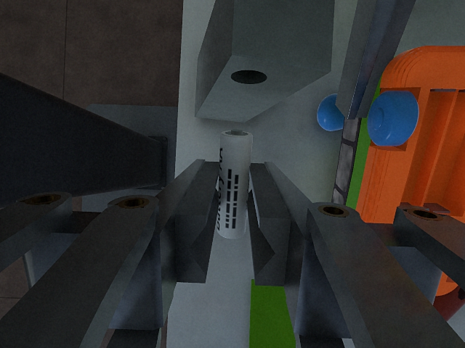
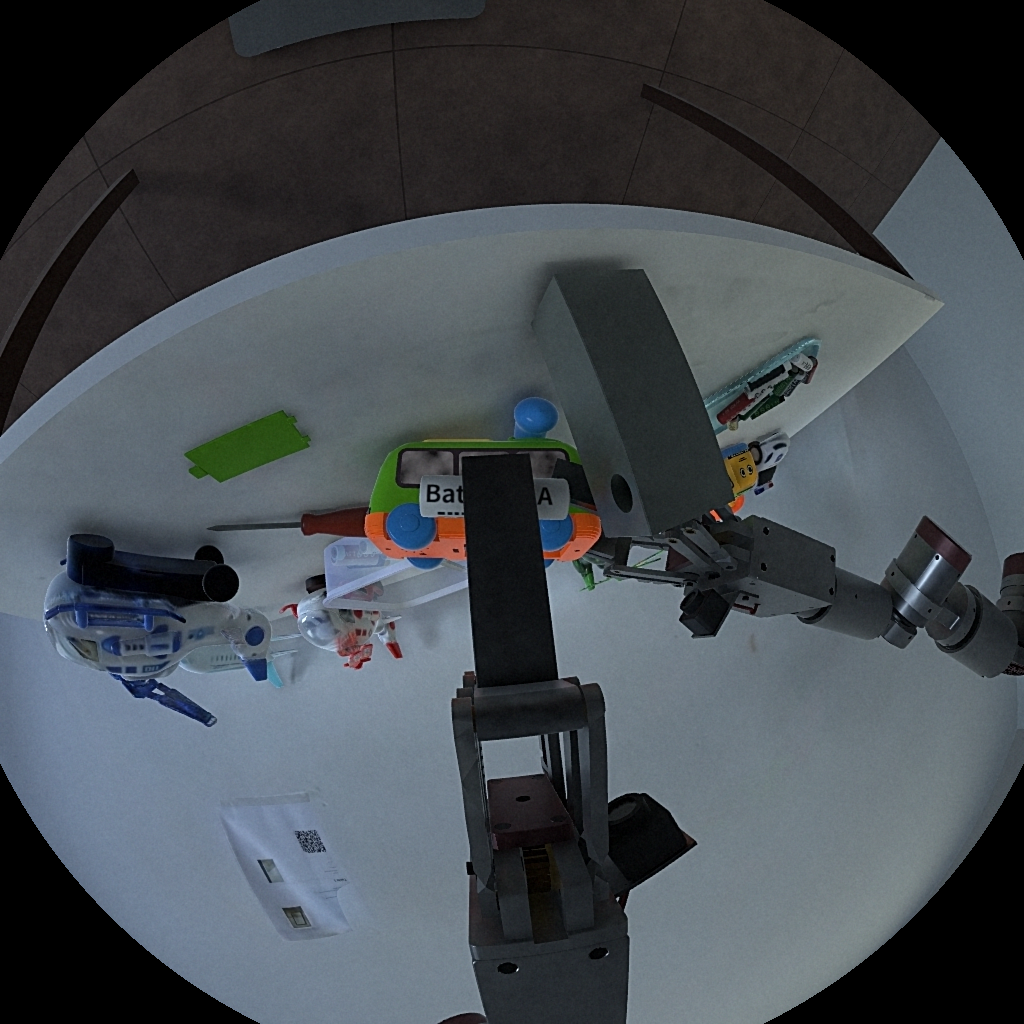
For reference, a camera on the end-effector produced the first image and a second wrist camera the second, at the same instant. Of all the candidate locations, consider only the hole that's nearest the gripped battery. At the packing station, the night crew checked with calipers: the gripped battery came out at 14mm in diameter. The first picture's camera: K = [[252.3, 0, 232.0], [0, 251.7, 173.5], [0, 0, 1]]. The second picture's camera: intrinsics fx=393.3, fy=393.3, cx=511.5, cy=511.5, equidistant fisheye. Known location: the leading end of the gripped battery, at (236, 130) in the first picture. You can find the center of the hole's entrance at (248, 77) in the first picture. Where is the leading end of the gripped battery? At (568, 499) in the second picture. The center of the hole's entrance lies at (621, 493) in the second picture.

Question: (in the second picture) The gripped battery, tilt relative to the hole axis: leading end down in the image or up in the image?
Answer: down
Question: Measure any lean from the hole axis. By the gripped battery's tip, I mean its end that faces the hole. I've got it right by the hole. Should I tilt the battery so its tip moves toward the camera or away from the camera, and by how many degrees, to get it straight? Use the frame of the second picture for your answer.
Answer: Tip away from the camera, 5°
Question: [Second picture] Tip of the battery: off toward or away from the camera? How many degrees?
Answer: Toward, 5°
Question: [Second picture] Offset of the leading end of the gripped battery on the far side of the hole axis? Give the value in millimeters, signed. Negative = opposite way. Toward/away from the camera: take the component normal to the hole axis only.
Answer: -3
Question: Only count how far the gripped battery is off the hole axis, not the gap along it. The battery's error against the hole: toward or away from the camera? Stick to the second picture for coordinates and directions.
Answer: Toward
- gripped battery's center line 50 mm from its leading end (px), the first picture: (231, 231)
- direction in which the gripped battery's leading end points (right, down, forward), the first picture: [0.05, -0.94, -0.34]
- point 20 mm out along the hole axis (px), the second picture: (573, 509)
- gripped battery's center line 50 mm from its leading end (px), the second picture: (421, 495)
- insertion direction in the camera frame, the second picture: [0.93, -0.30, 0.20]
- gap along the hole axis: 22 mm
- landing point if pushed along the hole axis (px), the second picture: (621, 482)
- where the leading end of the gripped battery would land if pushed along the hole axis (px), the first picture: (239, 79)
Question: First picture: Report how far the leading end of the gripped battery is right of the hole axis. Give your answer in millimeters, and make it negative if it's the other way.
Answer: -4
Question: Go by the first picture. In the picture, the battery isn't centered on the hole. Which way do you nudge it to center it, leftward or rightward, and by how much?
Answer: Rightward, 4 mm
